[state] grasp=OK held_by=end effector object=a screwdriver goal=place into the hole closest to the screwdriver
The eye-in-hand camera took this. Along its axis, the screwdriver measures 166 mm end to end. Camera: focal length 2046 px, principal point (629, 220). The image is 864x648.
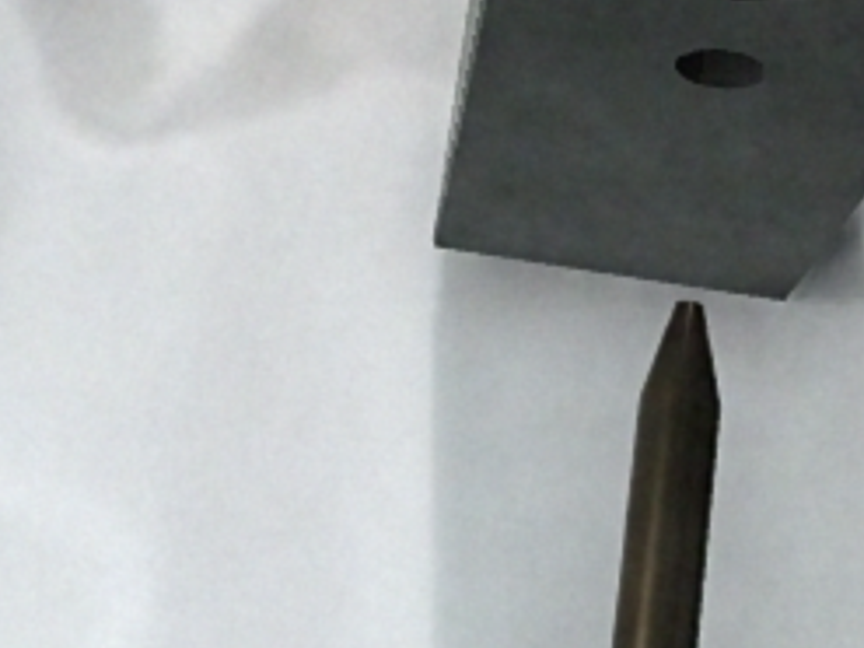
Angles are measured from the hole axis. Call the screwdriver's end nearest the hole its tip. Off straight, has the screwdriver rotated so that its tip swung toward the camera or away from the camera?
Toward the camera

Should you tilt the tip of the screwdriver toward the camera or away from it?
away

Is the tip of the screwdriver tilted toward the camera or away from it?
toward

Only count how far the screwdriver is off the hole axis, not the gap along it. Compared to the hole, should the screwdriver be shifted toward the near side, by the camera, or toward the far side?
Toward the near side, 2.2 mm.

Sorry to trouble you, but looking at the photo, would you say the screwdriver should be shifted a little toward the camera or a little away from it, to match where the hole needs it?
toward

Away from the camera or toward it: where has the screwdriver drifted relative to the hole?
Away from it
